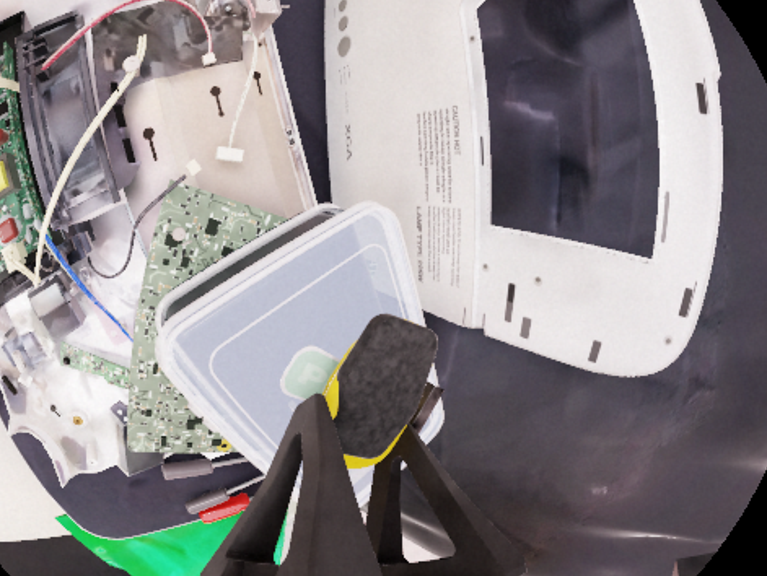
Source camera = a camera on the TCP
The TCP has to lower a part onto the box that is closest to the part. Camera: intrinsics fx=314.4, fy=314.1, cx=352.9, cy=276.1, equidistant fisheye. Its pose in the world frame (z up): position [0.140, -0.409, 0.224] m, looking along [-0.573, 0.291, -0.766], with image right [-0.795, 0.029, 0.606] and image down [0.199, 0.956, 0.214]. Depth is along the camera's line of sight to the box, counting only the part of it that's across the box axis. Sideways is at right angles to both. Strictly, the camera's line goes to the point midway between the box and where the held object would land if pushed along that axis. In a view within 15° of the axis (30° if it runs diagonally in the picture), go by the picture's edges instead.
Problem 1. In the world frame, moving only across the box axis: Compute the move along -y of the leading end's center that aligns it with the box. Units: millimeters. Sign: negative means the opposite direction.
-23.5
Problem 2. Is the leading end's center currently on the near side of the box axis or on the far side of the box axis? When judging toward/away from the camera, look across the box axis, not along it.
near side
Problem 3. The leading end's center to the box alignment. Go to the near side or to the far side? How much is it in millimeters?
far side, 23.0 mm
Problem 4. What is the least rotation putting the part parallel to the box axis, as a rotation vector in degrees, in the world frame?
[-9, -11, 0]
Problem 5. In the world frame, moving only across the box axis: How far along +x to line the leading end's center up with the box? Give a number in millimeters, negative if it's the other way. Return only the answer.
-6.8
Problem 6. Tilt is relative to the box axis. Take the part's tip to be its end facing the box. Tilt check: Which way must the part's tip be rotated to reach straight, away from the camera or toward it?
The tip must be rotated 14° toward the camera.
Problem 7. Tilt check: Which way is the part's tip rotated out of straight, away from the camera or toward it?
The tip is rotated 14° away from the camera.
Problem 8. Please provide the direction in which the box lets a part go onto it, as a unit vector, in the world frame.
[0.00, 0.00, -1.00]
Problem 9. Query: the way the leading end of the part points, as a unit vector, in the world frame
[-0.20, 0.16, -0.97]
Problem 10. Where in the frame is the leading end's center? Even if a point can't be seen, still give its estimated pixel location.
[358, 386]
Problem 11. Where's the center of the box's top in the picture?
[360, 412]
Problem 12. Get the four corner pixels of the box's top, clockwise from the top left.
[157, 353], [392, 204], [445, 425], [339, 525]
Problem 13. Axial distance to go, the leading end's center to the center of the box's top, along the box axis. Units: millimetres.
7.6 mm
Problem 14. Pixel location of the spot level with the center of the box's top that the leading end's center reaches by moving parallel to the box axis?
[347, 378]
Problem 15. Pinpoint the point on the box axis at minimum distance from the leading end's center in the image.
[370, 420]
